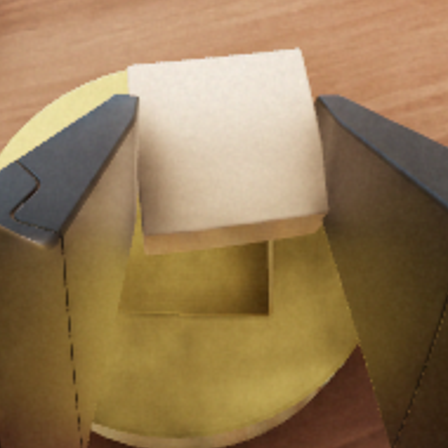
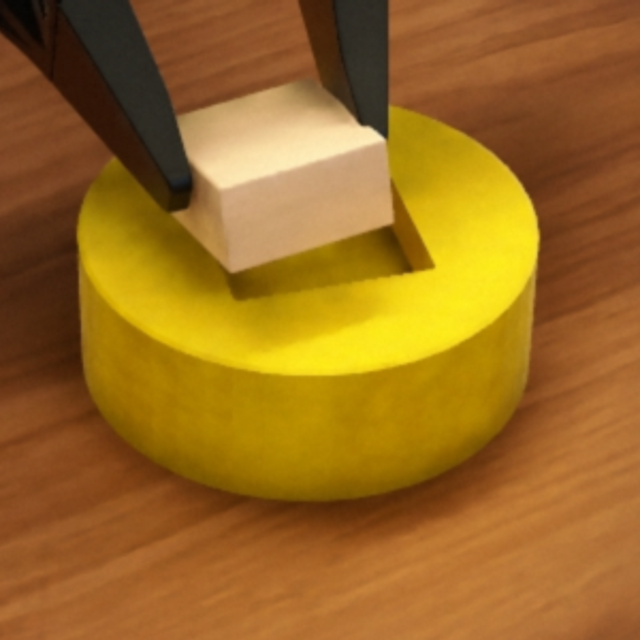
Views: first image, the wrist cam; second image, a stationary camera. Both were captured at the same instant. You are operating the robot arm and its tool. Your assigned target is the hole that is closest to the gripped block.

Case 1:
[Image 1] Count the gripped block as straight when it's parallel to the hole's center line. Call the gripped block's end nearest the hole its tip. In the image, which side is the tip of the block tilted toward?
Left
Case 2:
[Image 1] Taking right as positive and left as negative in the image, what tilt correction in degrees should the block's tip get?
3°
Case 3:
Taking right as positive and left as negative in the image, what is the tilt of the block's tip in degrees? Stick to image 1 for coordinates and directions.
-3°
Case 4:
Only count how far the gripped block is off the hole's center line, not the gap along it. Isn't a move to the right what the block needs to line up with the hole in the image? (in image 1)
No
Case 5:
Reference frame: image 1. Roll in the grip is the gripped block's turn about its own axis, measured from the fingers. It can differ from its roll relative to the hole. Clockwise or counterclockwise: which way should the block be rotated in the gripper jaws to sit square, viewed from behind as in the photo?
Clockwise
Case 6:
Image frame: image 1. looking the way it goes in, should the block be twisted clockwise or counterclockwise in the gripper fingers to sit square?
clockwise
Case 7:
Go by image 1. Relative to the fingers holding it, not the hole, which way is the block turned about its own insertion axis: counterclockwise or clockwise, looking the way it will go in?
Counterclockwise
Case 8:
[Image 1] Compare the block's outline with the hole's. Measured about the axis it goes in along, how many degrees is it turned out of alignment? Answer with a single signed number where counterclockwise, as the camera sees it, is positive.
+9 degrees
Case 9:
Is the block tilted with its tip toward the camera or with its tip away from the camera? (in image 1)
It's tilted 11° with its tip away from the camera.
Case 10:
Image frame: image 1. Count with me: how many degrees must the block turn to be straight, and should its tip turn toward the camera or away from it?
11 degrees, toward the camera.
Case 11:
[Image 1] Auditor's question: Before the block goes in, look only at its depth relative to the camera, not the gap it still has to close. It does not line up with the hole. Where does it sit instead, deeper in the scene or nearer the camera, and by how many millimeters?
Deeper in the scene, 7.1 mm
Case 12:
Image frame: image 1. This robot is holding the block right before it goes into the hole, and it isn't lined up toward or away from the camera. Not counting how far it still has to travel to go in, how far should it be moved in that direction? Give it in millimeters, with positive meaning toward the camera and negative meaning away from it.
+7.1 mm
